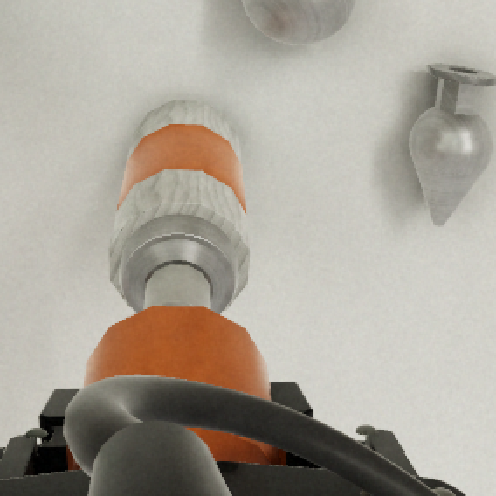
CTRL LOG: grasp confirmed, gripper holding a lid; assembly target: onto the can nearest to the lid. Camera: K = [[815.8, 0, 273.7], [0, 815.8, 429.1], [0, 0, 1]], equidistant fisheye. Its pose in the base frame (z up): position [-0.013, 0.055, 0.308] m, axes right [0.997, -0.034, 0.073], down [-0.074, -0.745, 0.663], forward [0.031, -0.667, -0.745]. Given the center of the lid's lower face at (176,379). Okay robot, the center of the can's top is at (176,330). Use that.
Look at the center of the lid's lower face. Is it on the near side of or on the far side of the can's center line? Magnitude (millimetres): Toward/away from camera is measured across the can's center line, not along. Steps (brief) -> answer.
Leading end at (176,379), can at (176,330)
Gap along the axis ≈ 26.6 mm
Pushed straight on, it lands at (178,317)
Its miss has a component of 12.7 px to the near side
Scale that way ≈ 3.13 px/mm
Offset = 12.7 / 3.13 = 4.1 mm
Answer: 4.1 mm to the near side

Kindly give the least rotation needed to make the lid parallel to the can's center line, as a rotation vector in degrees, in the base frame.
[0, -1, 0]

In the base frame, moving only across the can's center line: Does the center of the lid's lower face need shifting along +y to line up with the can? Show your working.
Move right ≈ -0.5 mm, along [0.99, -0.14, 0.00]
Move to the far side ≈ 4.1 mm, along [-0.14, -0.99, 0.00]
y: -0.5 × -0.14 + 4.1 × -0.99 = -4.0 mm
Answer: no

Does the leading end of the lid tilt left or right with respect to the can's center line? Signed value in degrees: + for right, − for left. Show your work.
Leading end at (176,379)
10 mm back along its center line: (176,407)
If it were straight, that would be at (175,407)
The difference has a component of 1.0 px right
At about 4.39 px/mm, that's 1.0 / 4.39 = 0.2 mm
Its rear end leans asin(0.2 / 10) = 1° that way, so its leading end points left
Answer: -1

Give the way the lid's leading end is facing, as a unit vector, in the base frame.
[-0.02, 0.00, -1.00]

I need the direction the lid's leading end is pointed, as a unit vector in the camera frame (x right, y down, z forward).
[-0.10, -0.66, 0.74]
